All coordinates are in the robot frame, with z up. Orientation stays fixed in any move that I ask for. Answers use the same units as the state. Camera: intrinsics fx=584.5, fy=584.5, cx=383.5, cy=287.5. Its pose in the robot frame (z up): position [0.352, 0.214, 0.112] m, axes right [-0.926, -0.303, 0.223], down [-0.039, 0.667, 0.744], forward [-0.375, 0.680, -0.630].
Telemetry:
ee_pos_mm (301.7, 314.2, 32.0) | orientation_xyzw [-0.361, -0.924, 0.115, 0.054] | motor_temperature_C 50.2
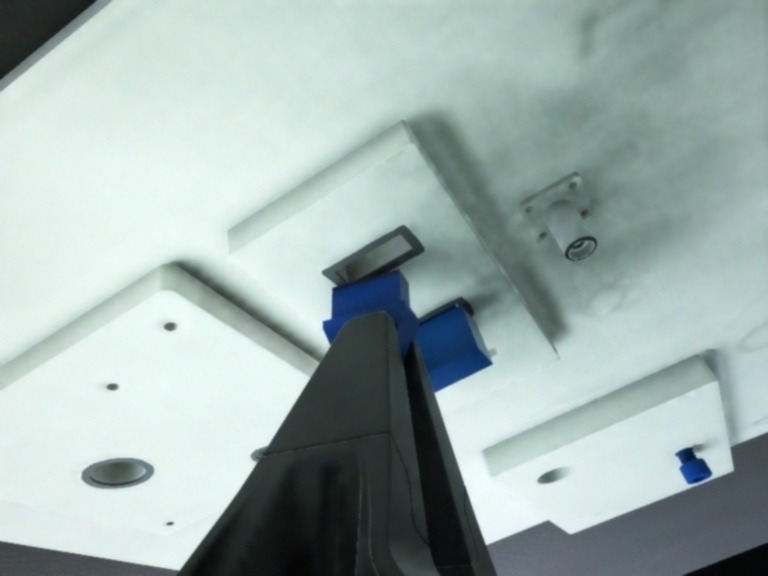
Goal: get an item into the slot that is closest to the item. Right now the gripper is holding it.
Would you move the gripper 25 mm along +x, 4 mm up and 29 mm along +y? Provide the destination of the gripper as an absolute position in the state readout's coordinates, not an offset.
(326.7, 343.2, 36.0)

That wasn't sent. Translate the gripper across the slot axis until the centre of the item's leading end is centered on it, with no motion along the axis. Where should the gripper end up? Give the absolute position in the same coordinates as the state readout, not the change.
(301.6, 308.7, 32.0)
